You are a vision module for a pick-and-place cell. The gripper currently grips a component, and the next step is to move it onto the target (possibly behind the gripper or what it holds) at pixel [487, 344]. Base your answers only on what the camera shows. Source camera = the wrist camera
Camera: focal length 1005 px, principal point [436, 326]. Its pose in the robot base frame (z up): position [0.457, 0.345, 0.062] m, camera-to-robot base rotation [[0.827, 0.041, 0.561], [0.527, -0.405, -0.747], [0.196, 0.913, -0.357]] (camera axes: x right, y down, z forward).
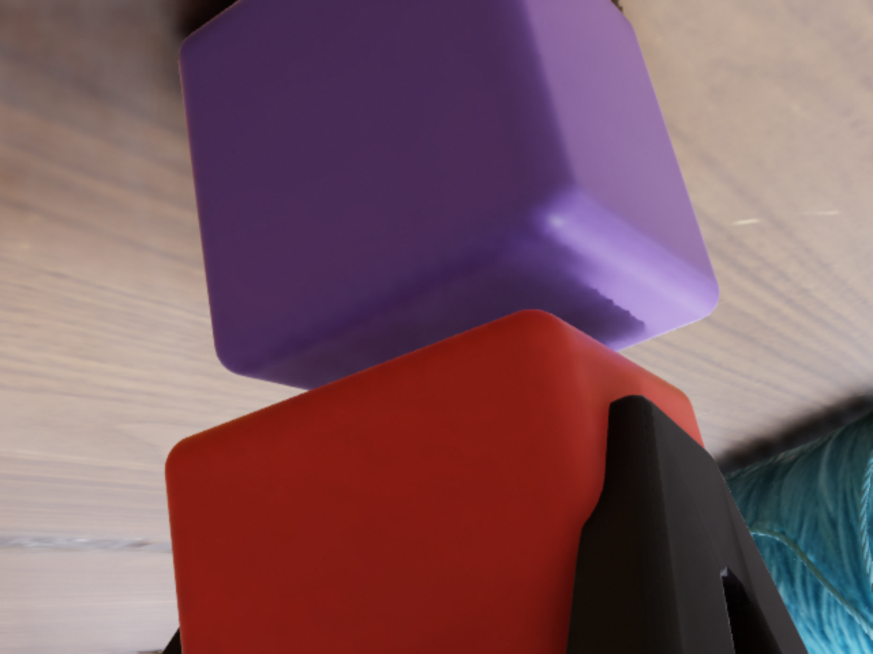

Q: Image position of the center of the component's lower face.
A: [442, 409]
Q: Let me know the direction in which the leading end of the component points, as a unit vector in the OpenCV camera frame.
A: [-0.19, -0.92, 0.35]
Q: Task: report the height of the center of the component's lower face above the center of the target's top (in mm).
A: 6.3 mm
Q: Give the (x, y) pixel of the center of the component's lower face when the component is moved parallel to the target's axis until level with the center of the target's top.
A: [431, 353]
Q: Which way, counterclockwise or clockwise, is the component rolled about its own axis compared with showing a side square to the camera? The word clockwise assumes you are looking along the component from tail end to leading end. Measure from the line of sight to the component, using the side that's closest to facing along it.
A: Counterclockwise
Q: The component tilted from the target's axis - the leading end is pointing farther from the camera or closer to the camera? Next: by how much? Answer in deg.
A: Closer, 0.4 degrees
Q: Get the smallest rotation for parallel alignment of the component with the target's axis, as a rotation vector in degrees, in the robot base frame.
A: [-1, 0, 0]
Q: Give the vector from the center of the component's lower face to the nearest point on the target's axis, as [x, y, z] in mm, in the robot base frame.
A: [5.4, 2.8, 0.0]
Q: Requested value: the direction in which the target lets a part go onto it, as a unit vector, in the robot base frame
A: [0.00, 0.00, -1.00]
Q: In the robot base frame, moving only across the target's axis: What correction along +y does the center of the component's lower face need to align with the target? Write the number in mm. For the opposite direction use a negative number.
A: 2.8
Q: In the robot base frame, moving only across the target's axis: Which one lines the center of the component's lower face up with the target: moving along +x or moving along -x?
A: +x
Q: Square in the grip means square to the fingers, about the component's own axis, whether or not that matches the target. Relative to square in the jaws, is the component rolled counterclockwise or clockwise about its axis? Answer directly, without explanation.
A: Clockwise
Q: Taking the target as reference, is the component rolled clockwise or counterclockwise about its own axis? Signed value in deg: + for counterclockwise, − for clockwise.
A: -4.4
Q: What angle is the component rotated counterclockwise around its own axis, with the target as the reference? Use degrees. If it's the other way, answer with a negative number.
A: -4.4
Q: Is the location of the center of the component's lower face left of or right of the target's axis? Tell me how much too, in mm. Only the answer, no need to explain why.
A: Left, 6.0 mm
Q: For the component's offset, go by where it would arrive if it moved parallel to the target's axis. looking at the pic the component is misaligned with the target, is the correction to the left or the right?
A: to the right
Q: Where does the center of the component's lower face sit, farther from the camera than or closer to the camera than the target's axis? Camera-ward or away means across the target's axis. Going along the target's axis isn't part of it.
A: Closer
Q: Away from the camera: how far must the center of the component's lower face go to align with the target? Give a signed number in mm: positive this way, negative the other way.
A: 1.1
